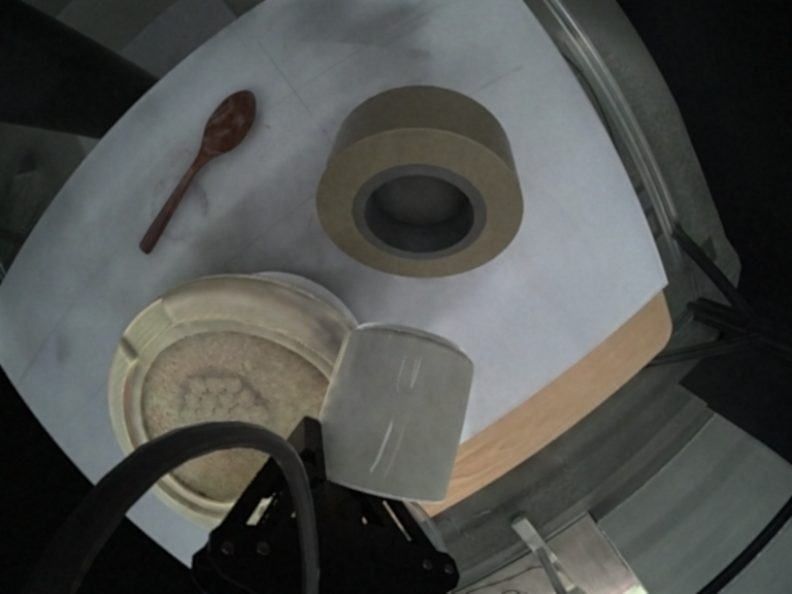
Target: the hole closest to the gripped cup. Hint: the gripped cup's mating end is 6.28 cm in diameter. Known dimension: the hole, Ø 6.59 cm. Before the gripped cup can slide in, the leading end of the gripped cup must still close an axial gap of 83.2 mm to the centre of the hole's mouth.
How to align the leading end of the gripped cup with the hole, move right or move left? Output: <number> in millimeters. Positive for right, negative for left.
0.0
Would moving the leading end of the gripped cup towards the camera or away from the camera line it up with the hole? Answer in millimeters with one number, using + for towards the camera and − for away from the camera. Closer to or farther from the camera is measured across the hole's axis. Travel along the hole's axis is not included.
0.5
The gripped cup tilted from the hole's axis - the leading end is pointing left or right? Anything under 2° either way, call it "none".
right
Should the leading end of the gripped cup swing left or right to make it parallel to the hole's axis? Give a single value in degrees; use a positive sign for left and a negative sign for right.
10
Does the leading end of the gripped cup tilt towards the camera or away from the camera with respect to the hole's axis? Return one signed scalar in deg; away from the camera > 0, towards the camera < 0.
-10
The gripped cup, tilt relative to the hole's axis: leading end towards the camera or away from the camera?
towards
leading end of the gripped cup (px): (411, 345)
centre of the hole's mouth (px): (419, 217)
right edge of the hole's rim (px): (474, 221)
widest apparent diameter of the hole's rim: 110 px
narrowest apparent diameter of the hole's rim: 78 px
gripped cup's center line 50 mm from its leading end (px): (384, 449)
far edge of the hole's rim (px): (417, 253)
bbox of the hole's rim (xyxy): [364, 174, 474, 252]
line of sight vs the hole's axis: 45°
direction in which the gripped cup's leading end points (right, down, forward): [0.25, -0.89, 0.37]
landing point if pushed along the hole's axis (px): (419, 218)
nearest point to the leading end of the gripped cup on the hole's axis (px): (411, 344)
